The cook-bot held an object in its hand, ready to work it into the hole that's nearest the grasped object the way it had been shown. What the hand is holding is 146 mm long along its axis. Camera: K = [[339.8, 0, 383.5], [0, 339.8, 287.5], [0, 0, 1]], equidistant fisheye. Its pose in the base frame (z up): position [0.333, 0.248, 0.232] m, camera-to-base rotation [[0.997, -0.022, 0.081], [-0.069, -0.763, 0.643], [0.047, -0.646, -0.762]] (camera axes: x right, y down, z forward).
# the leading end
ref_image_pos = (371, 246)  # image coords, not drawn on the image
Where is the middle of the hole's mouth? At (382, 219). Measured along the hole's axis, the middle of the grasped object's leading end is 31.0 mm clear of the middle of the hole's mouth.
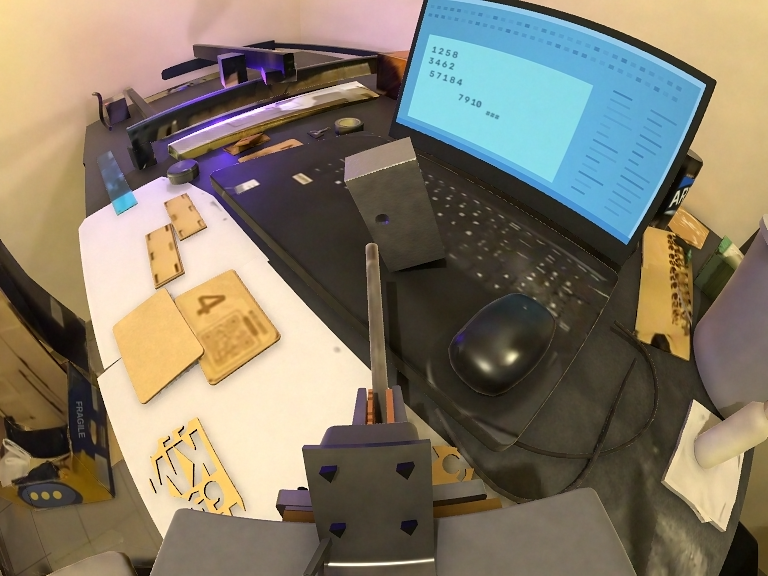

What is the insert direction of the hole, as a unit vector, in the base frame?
[0.00, 1.00, 0.00]
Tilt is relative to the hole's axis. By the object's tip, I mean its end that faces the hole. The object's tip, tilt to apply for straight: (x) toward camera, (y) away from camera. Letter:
y
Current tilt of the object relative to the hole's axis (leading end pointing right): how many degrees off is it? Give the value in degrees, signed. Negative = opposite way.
1
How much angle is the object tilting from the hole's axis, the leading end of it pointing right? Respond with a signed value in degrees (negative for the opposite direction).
1
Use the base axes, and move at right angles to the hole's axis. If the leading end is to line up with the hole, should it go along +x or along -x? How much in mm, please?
+x, 9.0 mm
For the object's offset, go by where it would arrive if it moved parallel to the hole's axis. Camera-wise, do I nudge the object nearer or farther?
farther
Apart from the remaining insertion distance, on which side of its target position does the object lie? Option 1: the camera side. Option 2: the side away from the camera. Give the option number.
1
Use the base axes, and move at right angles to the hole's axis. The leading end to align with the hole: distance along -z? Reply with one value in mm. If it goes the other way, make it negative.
1.8
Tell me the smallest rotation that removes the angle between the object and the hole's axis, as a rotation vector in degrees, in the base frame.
[-6, 0, 0]
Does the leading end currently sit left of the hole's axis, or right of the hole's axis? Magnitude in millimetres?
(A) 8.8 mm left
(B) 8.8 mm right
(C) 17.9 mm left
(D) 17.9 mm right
A
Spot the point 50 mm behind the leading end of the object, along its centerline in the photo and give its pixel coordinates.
(375, 313)
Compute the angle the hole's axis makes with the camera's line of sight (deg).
38°
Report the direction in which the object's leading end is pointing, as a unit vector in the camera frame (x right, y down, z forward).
[-0.06, -0.83, 0.55]
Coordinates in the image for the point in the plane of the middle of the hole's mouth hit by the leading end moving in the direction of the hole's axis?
(369, 217)
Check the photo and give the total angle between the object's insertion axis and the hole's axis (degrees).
6°
